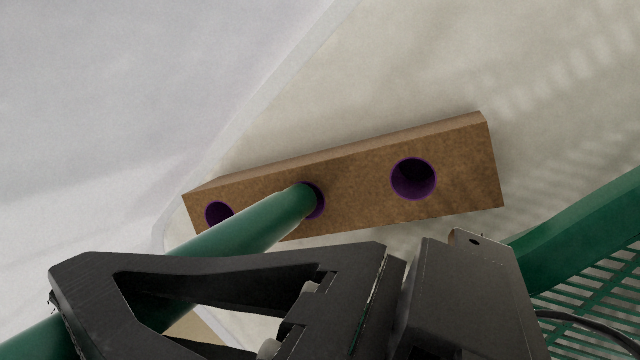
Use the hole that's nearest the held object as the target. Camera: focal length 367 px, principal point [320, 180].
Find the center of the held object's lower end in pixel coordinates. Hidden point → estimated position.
[301, 199]
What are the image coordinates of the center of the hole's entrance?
[305, 200]
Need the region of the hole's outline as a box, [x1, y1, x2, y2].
[288, 182, 323, 218]
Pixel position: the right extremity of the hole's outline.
[324, 202]
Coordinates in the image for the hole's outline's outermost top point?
[305, 182]
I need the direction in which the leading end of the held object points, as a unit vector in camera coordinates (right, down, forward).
[0.40, -0.25, 0.88]
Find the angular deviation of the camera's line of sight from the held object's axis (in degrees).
32°
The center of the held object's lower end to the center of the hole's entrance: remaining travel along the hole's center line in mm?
3.3 mm
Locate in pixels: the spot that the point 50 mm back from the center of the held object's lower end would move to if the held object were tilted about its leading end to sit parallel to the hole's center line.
[259, 238]
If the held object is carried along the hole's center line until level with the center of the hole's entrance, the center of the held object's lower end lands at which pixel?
[303, 197]
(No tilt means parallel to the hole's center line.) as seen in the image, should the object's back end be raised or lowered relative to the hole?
it should be lowered.
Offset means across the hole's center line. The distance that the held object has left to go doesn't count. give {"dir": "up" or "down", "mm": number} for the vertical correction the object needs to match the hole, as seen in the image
{"dir": "down", "mm": 1.9}
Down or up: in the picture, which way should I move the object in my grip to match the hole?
down
